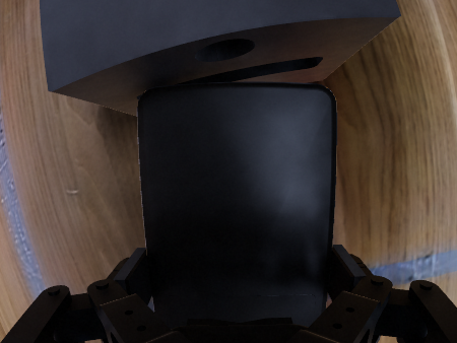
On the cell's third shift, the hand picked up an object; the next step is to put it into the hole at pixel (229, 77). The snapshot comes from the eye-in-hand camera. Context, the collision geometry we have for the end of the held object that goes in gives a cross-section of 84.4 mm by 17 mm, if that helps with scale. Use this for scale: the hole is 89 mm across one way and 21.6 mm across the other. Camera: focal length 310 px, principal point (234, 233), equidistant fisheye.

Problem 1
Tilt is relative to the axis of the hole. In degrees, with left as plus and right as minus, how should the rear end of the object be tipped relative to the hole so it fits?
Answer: -11°
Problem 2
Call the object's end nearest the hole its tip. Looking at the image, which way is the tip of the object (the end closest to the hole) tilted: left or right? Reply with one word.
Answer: right
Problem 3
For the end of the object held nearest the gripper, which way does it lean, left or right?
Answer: left
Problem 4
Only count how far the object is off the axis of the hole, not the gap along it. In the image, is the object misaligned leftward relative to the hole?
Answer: No
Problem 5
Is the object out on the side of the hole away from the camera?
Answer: No
